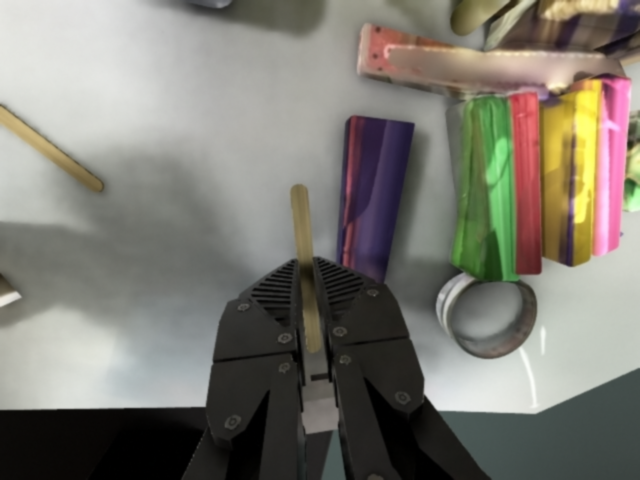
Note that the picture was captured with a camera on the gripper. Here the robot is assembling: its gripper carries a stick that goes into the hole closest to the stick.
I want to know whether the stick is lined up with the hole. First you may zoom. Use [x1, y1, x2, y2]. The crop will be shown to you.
[270, 300, 370, 400]
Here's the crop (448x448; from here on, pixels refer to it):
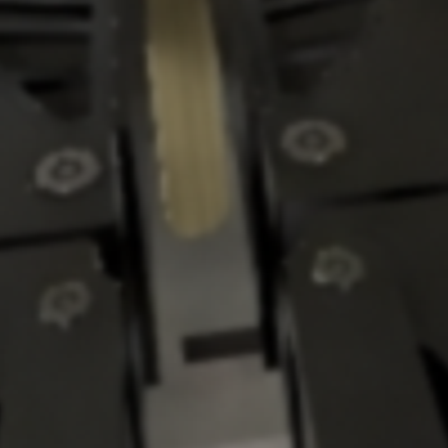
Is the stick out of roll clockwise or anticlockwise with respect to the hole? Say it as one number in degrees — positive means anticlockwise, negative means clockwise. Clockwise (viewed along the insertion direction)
+14.5
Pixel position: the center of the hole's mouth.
(223, 344)
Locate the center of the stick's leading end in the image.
(199, 230)
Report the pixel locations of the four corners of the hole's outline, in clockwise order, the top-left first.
(180, 337), (262, 325), (266, 352), (182, 364)
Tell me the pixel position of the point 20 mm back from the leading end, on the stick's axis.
(188, 119)
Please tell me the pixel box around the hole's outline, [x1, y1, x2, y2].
[180, 325, 266, 364]
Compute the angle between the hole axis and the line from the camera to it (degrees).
43.2
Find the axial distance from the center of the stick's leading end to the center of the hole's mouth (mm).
21.7
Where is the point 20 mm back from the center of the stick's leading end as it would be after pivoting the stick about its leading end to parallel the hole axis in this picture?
(186, 118)
